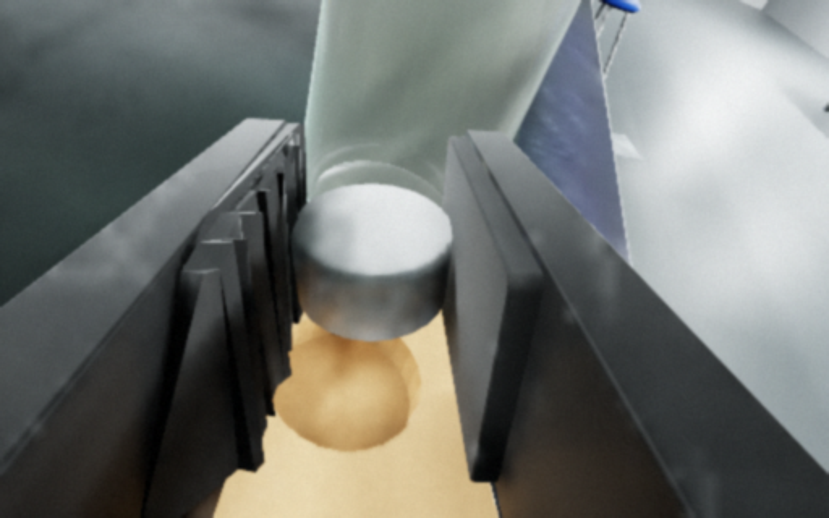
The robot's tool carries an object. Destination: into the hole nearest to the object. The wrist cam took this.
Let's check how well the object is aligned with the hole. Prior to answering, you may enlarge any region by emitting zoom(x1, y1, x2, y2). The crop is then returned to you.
zoom(160, 160, 510, 510)
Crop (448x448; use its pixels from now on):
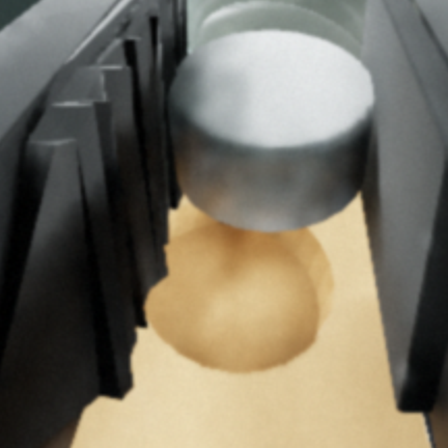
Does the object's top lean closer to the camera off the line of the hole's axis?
No
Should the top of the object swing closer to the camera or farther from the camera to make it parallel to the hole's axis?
Closer
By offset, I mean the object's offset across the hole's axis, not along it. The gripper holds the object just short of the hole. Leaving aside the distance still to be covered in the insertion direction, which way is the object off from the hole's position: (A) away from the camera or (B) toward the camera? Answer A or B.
A
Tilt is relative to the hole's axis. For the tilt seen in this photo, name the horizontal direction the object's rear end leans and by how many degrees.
Left, 13.0°
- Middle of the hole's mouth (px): (240, 274)
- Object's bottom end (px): (271, 166)
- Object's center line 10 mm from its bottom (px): (273, 105)
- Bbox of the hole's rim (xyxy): [136, 195, 334, 373]
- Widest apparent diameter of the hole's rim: 200 px
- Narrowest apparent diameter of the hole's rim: 175 px
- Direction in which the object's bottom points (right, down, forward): [-0.07, 0.78, 0.62]
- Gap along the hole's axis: 20.4 mm
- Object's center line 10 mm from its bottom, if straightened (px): (289, 113)
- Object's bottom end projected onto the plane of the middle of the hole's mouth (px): (242, 250)
